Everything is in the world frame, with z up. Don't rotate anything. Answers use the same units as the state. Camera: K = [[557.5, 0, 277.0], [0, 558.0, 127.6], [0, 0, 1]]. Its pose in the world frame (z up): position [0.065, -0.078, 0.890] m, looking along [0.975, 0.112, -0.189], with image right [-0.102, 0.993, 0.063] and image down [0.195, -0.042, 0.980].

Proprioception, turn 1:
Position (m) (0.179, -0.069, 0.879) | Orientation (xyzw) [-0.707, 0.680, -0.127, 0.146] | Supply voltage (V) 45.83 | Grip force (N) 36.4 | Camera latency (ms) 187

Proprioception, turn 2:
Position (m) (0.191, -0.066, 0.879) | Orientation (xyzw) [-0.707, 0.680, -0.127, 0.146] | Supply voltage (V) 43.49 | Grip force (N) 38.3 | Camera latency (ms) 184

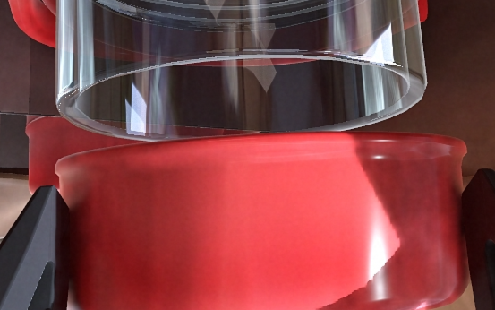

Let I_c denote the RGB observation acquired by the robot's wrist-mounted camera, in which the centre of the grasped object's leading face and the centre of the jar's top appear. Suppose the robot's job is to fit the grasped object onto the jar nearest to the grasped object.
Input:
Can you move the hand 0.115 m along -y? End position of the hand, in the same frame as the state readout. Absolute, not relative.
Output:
(0.191, -0.181, 0.879)

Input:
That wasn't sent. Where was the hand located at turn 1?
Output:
(0.179, -0.069, 0.879)
